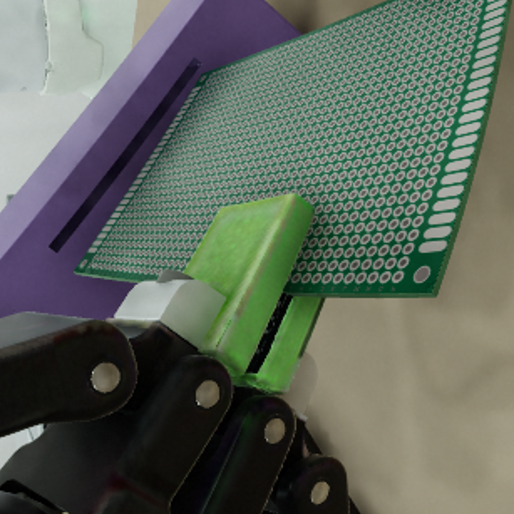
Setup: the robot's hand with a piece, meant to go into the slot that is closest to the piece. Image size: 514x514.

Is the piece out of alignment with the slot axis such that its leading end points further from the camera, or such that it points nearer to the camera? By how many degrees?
11 deg nearer
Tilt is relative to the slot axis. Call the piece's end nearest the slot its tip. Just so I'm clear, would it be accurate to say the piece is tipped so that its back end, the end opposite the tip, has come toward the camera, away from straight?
No
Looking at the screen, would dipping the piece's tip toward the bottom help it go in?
No
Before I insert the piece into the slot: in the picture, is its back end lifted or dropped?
Lifted
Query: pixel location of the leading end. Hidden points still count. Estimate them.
(145, 168)
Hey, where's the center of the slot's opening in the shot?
(128, 152)
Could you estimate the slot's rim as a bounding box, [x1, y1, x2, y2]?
[48, 56, 201, 253]
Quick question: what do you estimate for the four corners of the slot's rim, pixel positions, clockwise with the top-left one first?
(194, 56), (201, 63), (56, 253), (48, 246)
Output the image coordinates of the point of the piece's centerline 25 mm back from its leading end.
(191, 160)
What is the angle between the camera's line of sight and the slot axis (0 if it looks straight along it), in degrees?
18
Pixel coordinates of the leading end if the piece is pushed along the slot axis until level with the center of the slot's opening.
(129, 166)
